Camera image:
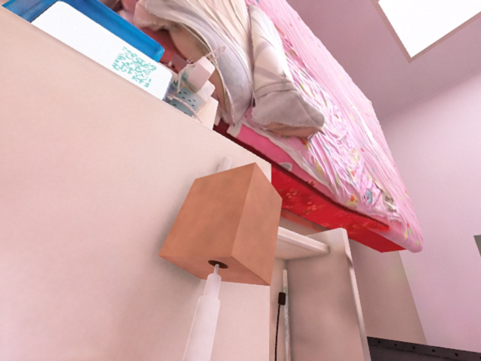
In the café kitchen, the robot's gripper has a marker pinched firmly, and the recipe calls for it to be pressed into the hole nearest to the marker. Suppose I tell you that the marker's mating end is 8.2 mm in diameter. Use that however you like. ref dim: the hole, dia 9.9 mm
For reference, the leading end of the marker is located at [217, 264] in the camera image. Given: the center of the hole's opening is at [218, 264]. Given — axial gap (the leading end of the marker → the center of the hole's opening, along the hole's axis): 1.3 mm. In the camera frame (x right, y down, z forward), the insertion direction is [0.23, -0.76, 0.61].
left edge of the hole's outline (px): [207, 261]
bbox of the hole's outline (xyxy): [207, 260, 228, 268]
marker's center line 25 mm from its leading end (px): [203, 329]
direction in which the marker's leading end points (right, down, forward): [0.10, -0.53, 0.84]
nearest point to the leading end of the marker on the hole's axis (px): [217, 267]
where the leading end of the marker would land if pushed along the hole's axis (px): [218, 261]

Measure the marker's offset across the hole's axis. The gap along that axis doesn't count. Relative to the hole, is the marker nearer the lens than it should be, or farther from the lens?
Nearer

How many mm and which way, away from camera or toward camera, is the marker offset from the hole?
4.9 mm toward the camera.

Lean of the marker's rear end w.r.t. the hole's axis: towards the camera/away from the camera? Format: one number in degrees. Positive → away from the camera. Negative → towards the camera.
-20

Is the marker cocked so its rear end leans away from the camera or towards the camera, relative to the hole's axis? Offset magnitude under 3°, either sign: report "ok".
towards

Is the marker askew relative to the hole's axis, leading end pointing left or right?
left
